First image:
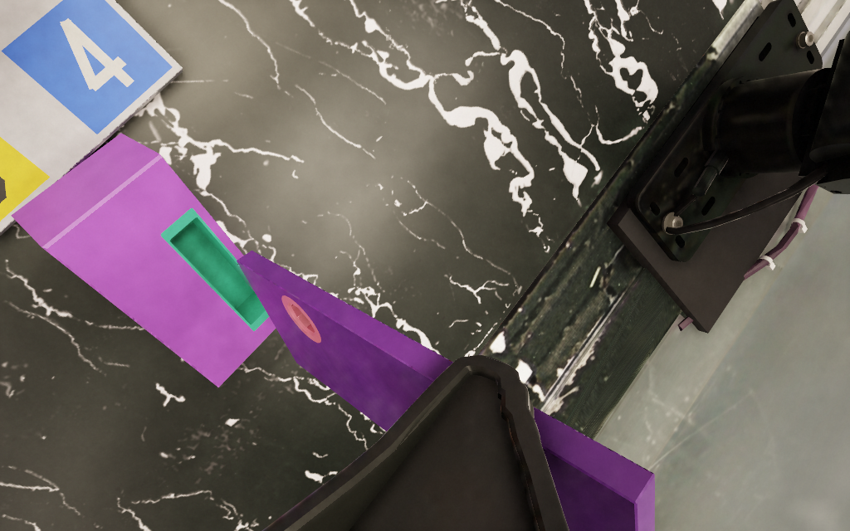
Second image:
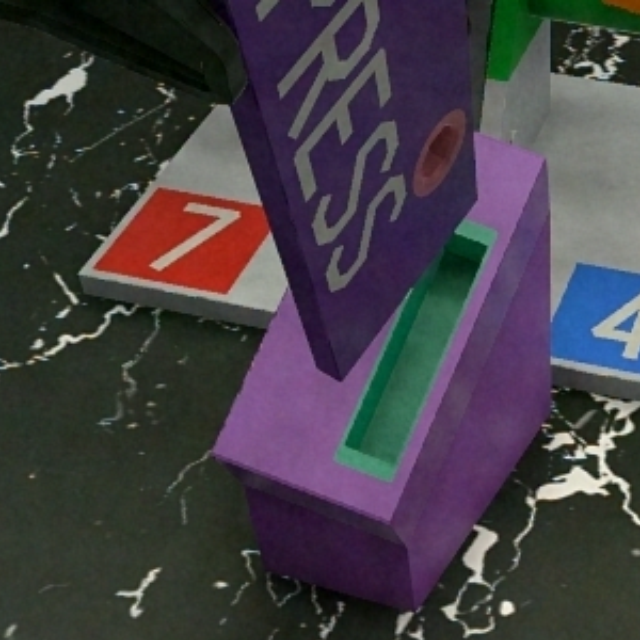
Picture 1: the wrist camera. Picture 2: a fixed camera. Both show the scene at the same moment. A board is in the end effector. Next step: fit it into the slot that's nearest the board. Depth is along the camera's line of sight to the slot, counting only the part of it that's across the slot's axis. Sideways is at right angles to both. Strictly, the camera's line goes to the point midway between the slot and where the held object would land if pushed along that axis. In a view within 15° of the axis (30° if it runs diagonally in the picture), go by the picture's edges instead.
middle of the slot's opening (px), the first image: (226, 275)
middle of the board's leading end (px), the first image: (275, 310)
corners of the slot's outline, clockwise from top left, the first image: (169, 240), (196, 216), (271, 304), (250, 325)
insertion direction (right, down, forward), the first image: [-0.74, -0.37, 0.56]
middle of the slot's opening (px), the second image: (417, 344)
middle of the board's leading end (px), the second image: (399, 281)
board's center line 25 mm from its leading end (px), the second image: (387, 214)
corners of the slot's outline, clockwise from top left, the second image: (439, 227), (488, 245), (394, 465), (343, 445)
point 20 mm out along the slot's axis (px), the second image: (405, 313)
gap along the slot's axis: 33.6 mm
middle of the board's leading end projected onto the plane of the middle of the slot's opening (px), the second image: (419, 336)
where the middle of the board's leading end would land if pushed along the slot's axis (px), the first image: (223, 273)
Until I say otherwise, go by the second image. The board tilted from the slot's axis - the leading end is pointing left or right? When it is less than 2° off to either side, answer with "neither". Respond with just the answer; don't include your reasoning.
left
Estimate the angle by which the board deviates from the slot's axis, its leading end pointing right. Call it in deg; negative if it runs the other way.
-5.3
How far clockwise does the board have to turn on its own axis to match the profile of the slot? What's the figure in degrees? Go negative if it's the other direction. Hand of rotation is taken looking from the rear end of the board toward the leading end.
-10.2
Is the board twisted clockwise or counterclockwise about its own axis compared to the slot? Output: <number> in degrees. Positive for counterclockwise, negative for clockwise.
-10.2
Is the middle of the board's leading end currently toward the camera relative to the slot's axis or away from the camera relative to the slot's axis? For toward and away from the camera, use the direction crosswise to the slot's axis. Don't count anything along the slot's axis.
away
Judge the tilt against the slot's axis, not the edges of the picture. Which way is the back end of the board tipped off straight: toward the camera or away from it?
The back end is tipped away from the camera.
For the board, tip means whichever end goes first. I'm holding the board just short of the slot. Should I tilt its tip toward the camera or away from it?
Away from the camera.
